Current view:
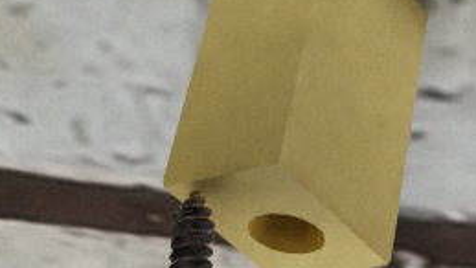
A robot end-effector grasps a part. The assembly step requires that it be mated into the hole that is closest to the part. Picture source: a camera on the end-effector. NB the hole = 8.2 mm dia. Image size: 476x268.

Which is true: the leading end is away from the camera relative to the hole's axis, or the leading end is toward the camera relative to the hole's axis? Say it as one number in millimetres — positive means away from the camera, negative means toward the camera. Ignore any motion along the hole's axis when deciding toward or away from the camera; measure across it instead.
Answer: -4.9
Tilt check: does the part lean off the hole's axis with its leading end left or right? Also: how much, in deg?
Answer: 9.3° left
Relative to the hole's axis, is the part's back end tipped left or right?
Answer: Right
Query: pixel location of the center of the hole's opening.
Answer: [286, 234]
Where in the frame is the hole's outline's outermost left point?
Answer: [247, 225]
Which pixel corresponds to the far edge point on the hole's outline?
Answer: [281, 252]
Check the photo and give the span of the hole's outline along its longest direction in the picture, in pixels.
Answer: 79
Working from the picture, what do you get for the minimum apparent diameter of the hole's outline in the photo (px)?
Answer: 37
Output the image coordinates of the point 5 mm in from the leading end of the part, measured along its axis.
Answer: [191, 239]
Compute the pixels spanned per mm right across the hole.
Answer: 9.6
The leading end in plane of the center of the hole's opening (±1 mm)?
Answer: Yes
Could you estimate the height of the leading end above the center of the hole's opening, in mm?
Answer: 0.4
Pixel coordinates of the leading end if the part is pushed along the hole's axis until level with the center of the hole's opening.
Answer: [195, 190]
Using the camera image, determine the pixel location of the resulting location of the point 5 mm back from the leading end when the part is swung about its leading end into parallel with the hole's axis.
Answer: [183, 239]
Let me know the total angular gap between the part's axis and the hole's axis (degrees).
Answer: 9.4
